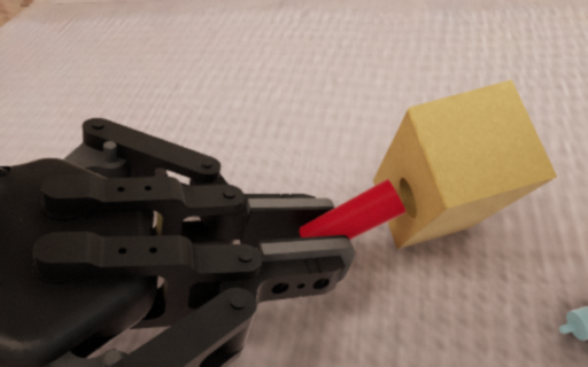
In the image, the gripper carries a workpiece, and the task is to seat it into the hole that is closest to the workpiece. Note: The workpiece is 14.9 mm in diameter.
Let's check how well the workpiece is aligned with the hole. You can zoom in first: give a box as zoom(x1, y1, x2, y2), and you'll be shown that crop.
zoom(260, 110, 450, 300)
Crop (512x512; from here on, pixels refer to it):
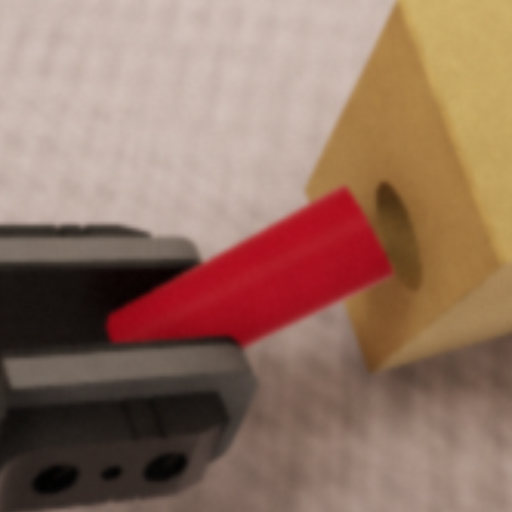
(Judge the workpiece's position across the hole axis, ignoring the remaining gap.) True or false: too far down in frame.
False
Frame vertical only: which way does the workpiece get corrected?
Toward the bottom
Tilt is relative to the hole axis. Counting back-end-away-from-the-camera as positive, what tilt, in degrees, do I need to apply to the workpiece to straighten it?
-12 degrees
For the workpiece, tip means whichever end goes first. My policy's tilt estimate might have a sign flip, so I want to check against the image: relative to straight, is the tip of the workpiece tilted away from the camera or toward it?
The tip is tilted toward the camera.
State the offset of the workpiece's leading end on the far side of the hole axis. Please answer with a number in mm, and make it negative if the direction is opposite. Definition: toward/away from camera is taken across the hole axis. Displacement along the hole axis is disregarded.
-1
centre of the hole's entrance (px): [398, 236]
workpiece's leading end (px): [369, 229]
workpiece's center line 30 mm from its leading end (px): [186, 324]
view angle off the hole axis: 74°
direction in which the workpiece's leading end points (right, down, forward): [0.87, -0.47, -0.12]
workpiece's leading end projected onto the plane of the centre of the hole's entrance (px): [395, 222]
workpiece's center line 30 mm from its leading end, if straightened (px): [170, 285]
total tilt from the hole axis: 17°
